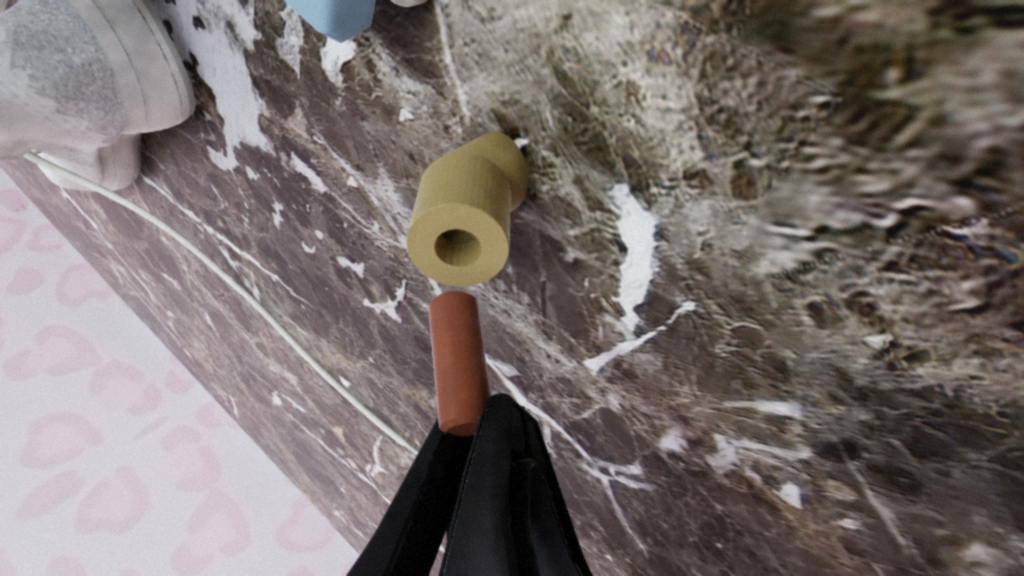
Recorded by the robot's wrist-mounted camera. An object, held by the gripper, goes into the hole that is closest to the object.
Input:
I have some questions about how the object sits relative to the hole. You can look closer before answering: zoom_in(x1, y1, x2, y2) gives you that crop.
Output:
zoom_in(300, 170, 600, 470)
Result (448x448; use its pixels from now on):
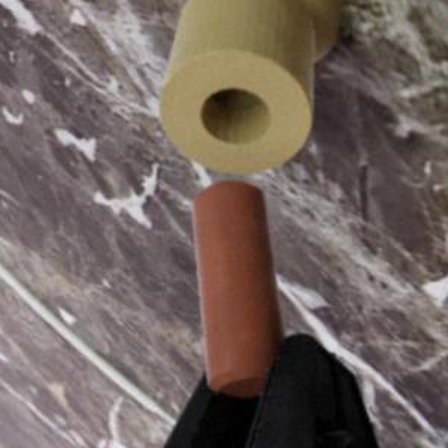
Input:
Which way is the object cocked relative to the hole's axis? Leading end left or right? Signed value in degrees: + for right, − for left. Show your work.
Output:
Leading end at (227, 195)
30 mm back along its center line: (249, 374)
If it were straight, that would be at (207, 344)
The difference has a component of 46.3 px right
At about 7.14 px/mm, that's 46.3 / 7.14 = 6.5 mm
Its rear end leans asin(6.5 / 30) = 13° that way, so its leading end points left
Answer: -13
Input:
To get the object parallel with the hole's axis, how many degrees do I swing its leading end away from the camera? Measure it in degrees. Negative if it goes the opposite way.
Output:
17
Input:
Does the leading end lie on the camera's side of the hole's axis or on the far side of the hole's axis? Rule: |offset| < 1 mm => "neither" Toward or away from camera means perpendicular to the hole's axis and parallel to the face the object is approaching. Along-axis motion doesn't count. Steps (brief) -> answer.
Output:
Leading end at (227, 195), hole at (235, 117)
Gap along the axis ≈ 21.6 mm
Pushed straight in, it lands at (238, 114)
Its miss has a component of 2.8 px towards the camera
Scale that way ≈ 4.34 px/mm
Offset = 2.8 / 4.34 = 0.6 mm
Answer: neither
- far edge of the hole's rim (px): (232, 144)
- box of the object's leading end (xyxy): [191, 176, 263, 212]
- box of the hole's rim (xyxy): [200, 88, 270, 144]
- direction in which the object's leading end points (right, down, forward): [-0.16, -0.85, 0.50]
